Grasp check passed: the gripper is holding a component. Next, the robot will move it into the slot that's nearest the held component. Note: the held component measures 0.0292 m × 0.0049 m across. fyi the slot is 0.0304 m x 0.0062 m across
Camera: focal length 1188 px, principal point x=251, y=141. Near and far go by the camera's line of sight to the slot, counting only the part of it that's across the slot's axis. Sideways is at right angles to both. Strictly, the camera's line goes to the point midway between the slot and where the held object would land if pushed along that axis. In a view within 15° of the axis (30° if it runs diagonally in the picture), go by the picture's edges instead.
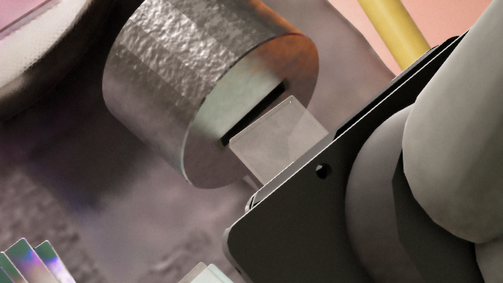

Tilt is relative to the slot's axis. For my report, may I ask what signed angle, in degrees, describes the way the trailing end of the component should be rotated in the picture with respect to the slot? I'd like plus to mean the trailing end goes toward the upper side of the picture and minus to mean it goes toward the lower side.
+7°
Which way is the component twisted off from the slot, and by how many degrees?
Clockwise, 9°
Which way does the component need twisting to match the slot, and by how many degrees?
Counterclockwise, 9°
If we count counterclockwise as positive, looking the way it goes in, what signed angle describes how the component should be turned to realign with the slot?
9°
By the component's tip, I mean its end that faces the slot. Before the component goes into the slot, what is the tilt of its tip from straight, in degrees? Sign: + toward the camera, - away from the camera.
+10°
